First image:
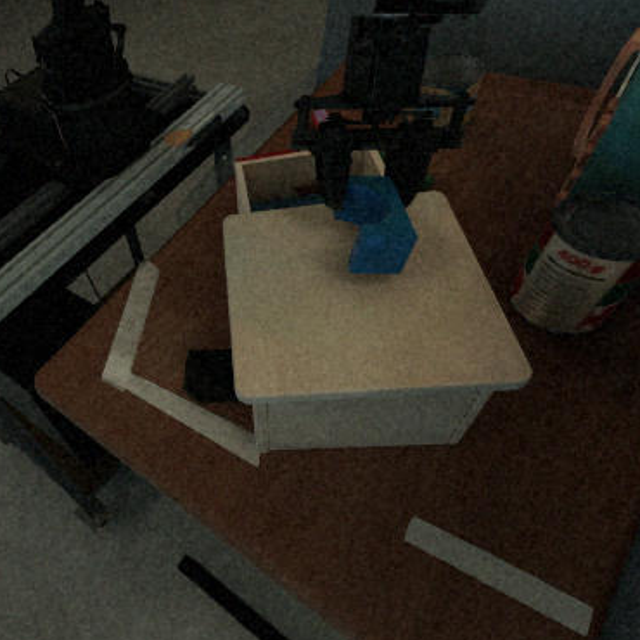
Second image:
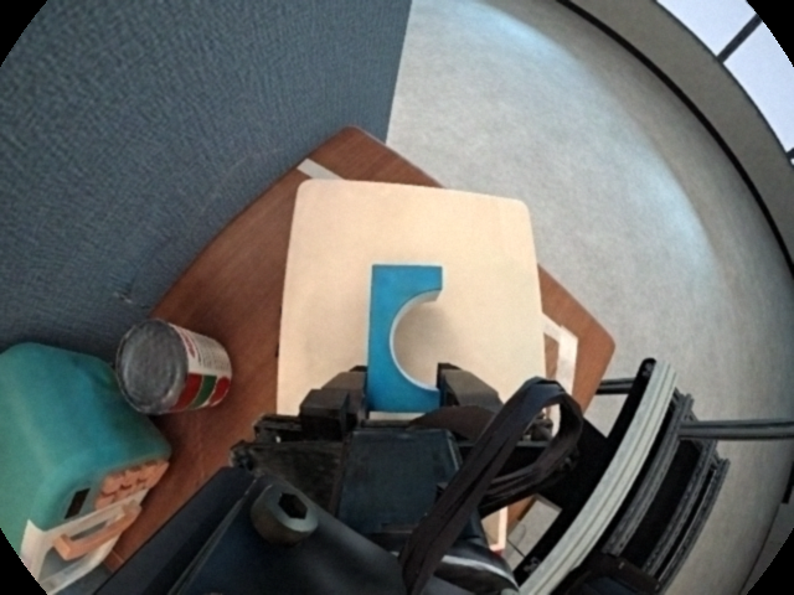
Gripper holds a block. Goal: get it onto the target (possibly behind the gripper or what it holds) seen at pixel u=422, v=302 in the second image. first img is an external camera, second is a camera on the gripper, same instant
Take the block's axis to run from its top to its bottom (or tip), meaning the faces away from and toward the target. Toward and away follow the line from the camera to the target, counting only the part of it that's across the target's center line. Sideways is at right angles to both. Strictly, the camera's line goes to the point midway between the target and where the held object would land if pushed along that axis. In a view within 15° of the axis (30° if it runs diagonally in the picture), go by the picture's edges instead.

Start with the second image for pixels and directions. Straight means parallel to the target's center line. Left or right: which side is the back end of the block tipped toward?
Left

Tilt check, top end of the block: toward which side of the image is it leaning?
Left

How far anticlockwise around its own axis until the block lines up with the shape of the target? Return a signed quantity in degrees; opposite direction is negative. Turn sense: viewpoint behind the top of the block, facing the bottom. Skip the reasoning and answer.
1

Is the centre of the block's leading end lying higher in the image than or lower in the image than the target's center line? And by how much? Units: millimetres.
22 mm lower

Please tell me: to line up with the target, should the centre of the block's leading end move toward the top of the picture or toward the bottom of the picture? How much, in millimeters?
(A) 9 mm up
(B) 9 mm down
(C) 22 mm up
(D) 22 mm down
C
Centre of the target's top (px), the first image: [350, 282]
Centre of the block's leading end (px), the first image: [364, 241]
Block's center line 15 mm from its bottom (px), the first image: [371, 222]
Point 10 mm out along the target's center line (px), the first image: [352, 271]
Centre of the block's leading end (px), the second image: [405, 341]
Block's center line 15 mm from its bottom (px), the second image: [405, 339]
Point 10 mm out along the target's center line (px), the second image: [427, 298]
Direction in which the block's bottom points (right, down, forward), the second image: [0.03, 0.19, 0.98]
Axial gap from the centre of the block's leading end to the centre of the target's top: 12 mm
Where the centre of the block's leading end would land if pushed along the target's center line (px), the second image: [402, 344]
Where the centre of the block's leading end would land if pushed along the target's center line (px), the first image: [361, 254]

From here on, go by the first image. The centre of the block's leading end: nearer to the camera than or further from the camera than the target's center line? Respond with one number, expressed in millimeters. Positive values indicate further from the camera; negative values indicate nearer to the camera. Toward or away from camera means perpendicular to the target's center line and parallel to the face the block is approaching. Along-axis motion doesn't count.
25

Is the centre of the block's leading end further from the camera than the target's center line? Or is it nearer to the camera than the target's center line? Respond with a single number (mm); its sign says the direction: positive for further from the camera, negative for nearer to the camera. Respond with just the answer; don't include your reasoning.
25
